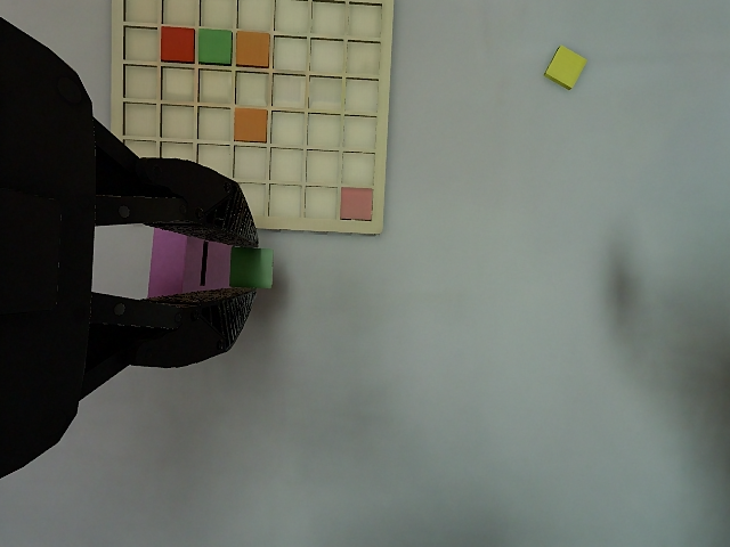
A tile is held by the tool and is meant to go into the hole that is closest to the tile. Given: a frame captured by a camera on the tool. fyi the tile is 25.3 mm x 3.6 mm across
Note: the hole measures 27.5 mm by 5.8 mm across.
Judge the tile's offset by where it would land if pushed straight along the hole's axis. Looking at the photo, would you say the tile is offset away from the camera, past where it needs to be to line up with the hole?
No
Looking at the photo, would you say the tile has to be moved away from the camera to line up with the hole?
Yes
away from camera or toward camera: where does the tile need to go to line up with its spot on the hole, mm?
away from camera, 11.2 mm
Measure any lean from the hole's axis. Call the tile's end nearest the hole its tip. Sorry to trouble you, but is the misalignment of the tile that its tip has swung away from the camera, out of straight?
No
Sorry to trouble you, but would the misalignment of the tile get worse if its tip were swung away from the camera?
No
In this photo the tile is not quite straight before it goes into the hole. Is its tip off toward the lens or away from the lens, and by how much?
Toward the lens, 8°
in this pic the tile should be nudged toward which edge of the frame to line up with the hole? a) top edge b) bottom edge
a
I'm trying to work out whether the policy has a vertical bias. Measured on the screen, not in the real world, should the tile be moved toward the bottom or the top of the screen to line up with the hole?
Top
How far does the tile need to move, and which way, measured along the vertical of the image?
1.3 mm toward the top
